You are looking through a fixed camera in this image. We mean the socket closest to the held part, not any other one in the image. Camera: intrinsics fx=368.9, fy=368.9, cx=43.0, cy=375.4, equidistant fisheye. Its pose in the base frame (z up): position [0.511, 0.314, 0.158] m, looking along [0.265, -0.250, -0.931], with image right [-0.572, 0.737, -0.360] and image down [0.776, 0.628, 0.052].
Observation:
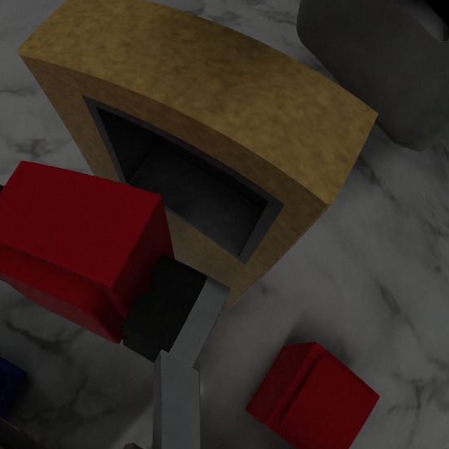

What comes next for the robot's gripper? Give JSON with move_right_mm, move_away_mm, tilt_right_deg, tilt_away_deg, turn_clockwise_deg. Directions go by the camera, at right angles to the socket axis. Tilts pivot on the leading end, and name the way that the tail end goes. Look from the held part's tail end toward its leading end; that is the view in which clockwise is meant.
{"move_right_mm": 9.1, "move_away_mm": -8.1, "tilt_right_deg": -7, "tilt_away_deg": 12, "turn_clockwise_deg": 9}
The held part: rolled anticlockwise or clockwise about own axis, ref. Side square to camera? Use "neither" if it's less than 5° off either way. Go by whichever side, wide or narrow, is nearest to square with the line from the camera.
anticlockwise
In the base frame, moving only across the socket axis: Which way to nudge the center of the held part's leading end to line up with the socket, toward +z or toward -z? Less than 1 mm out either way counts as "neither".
+z
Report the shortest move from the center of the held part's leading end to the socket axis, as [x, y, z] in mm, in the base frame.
[0.0, 11.2, 4.7]
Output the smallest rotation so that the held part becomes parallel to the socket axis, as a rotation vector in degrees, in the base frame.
[0, 9, -10]
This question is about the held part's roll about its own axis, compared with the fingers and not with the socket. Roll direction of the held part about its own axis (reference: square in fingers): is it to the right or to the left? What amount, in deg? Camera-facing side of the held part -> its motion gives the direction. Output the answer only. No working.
10.6° left
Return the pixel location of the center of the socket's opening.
(180, 187)
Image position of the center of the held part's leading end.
(106, 215)
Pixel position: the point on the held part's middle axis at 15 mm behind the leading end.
(74, 271)
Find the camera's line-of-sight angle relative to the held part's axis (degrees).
67.7
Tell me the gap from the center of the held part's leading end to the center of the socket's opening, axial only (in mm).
13
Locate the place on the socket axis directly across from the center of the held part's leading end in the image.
(145, 235)
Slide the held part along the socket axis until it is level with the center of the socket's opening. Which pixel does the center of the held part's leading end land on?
(139, 172)
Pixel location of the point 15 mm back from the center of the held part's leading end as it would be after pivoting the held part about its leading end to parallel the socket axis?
(67, 268)
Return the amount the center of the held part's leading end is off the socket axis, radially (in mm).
12
